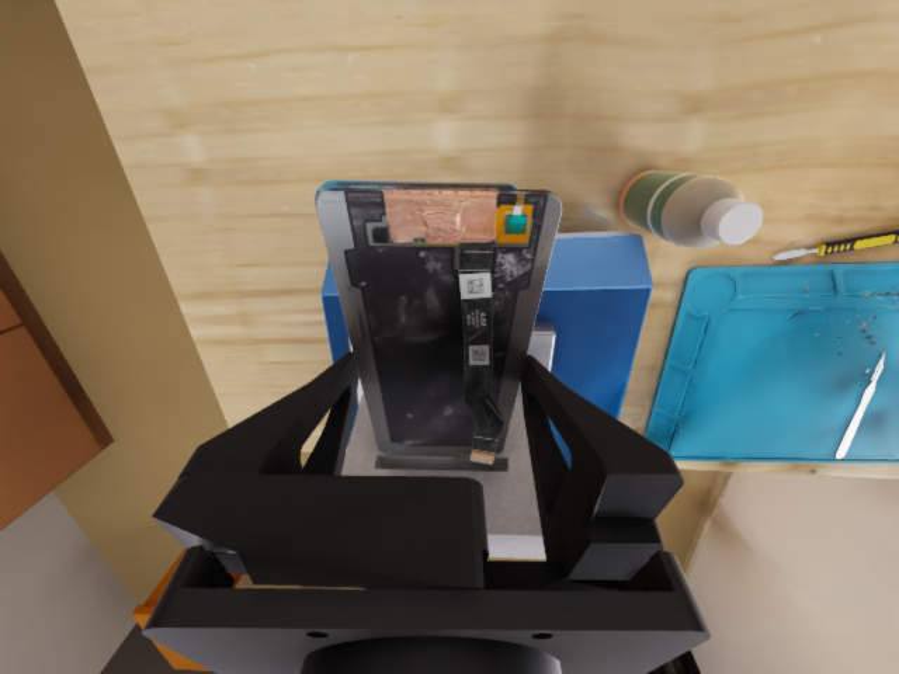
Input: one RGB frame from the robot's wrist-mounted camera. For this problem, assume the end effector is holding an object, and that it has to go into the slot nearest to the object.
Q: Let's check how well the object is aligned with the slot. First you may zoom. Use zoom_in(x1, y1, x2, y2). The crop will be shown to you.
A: zoom_in(160, 80, 600, 520)
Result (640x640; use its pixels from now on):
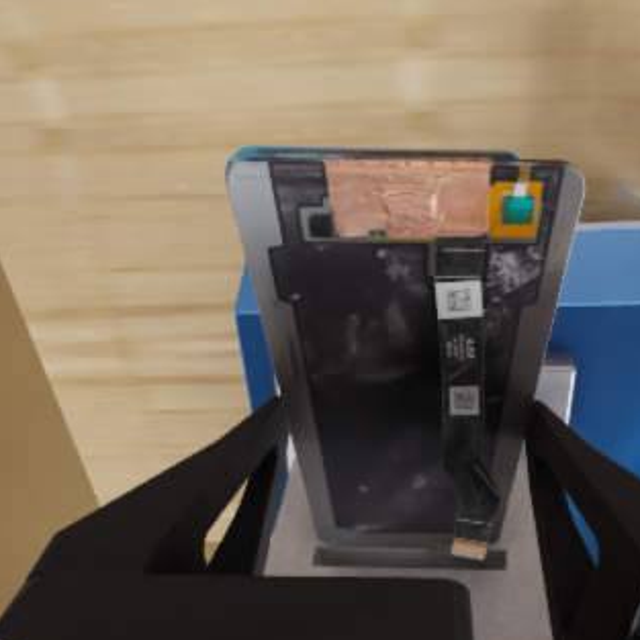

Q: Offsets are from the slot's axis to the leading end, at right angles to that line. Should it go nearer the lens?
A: Yes

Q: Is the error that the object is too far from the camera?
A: Yes

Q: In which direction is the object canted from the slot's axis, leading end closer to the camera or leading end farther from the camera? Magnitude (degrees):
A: 1° farther

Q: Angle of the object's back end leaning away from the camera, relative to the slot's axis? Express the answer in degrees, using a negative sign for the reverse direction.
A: -1

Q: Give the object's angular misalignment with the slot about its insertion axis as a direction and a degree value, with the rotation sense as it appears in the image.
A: anticlockwise 2 deg

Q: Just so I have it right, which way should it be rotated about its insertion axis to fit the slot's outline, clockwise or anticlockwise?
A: Clockwise

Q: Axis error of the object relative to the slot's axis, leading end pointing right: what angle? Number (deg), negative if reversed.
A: -4

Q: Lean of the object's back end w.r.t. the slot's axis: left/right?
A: right

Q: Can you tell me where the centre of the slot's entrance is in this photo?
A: (408, 558)

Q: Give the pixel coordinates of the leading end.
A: (407, 542)

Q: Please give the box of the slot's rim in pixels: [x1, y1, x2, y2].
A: [311, 546, 507, 570]

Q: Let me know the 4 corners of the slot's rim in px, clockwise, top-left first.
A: (315, 546), (506, 550), (507, 570), (311, 566)

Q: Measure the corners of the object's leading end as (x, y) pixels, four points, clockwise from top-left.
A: (324, 538), (491, 540), (491, 546), (323, 543)

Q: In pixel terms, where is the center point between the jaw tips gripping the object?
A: (407, 412)

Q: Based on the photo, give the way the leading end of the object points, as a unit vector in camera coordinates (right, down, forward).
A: [-0.02, 0.71, 0.70]

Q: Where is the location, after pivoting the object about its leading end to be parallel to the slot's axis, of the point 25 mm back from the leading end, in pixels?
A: (402, 509)

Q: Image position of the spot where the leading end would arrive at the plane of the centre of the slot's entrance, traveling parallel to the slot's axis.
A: (408, 547)
